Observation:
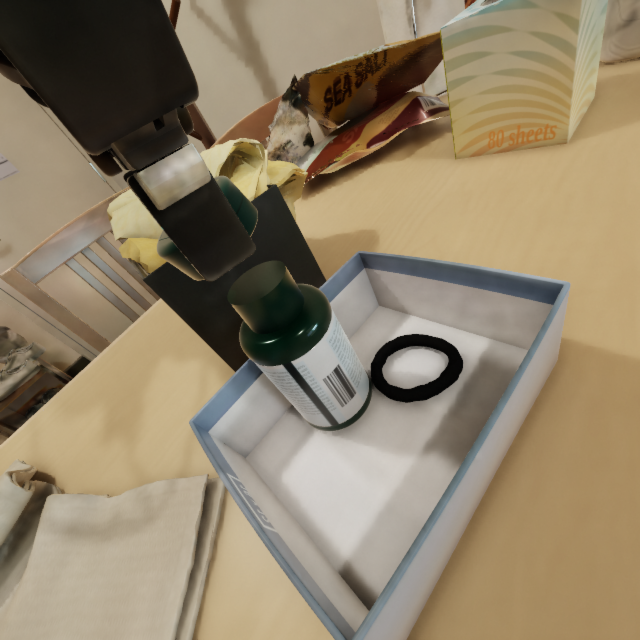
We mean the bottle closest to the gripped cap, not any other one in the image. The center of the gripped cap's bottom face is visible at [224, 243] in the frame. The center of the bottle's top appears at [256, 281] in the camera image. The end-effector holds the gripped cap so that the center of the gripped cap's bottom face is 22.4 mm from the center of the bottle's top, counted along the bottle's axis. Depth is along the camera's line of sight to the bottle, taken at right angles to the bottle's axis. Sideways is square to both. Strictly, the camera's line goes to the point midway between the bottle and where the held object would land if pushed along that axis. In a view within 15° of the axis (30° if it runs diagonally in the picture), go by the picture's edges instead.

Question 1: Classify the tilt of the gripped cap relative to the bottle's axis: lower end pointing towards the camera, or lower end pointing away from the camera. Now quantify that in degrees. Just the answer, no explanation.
2° away
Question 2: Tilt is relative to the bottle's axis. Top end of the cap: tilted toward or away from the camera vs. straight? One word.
toward
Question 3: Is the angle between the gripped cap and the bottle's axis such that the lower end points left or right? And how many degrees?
14° right
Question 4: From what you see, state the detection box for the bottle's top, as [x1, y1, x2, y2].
[227, 260, 285, 305]
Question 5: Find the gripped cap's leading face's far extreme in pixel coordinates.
[215, 230]
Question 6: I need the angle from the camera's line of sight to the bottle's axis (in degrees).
64
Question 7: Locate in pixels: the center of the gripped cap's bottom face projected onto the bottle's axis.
[228, 241]
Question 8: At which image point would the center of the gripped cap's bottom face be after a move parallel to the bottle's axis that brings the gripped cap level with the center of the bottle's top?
[252, 282]
